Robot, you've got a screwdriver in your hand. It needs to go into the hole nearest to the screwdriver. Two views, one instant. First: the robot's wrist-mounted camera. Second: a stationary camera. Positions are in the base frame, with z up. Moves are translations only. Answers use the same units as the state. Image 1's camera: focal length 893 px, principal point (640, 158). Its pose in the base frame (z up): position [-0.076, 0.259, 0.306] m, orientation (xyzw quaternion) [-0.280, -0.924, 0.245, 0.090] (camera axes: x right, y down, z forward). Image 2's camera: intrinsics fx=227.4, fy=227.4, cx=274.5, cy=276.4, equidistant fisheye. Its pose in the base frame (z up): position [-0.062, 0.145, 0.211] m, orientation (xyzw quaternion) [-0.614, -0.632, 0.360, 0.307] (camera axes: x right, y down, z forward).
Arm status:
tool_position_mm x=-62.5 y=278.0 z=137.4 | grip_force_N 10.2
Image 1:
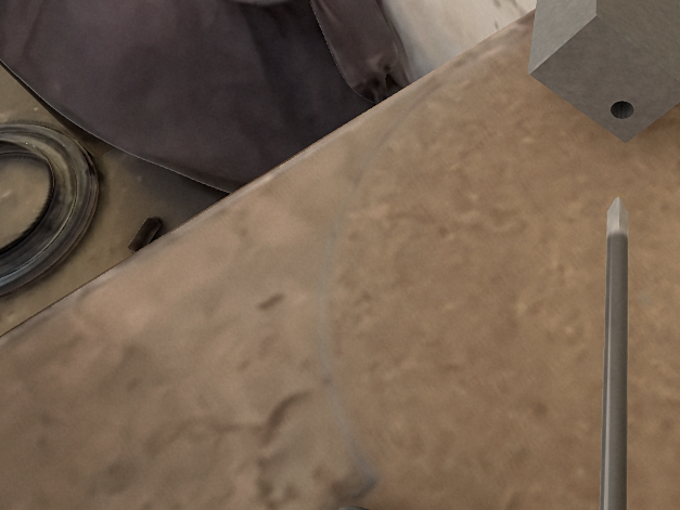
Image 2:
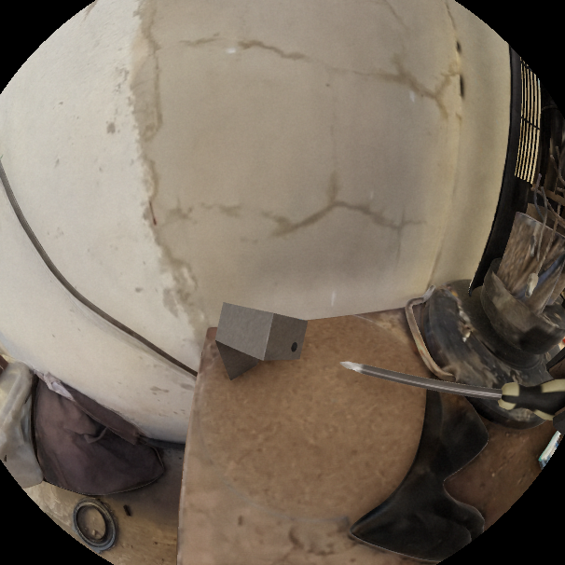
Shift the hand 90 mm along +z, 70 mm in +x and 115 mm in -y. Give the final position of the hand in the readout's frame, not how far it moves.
x=7.5 y=163.0 z=227.4
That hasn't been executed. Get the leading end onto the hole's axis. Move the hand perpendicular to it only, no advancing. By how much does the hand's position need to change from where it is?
x=-1.1 y=0.1 z=1.7
